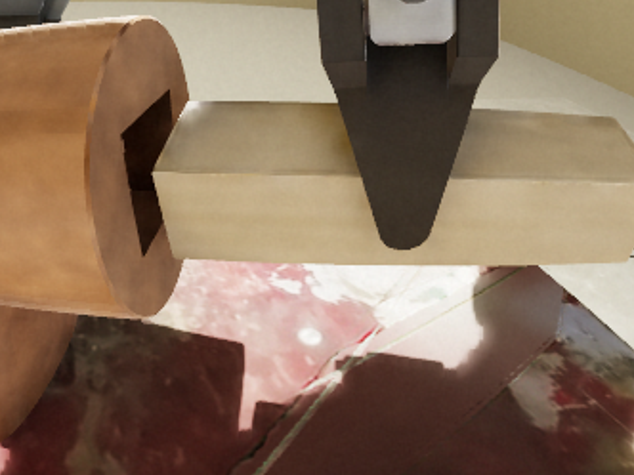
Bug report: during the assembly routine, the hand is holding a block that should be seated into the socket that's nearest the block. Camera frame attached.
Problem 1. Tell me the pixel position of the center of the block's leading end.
(179, 177)
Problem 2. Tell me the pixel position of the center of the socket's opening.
(155, 167)
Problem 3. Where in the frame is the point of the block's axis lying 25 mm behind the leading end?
(317, 180)
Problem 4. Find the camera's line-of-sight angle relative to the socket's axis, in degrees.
70
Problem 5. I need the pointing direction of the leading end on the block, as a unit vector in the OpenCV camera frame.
[-1.00, -0.02, -0.03]
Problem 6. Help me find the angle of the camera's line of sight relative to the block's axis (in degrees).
73
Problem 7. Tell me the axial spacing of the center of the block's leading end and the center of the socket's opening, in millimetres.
6.4
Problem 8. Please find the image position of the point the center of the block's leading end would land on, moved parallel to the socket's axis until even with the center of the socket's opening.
(146, 176)
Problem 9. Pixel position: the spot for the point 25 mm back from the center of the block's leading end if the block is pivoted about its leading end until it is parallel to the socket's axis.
(318, 178)
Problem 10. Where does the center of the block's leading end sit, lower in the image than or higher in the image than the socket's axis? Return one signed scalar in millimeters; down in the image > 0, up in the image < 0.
1.8
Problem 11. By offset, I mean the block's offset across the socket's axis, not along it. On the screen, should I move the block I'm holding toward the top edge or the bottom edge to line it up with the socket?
top
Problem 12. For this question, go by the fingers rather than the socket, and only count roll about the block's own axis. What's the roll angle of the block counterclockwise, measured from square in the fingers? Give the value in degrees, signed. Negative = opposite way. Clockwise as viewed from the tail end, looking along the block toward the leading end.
9
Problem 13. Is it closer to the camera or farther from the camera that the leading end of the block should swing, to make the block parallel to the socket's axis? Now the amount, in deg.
0°
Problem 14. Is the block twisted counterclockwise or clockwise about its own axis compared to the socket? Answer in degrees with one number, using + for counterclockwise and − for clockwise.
12
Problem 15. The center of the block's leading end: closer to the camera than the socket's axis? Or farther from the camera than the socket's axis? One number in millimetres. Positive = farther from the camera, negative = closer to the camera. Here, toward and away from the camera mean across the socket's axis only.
-4.9
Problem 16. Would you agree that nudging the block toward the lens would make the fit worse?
Yes
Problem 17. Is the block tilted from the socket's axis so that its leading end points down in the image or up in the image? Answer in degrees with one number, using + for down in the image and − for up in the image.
-1
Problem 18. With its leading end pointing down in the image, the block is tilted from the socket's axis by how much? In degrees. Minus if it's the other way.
-1
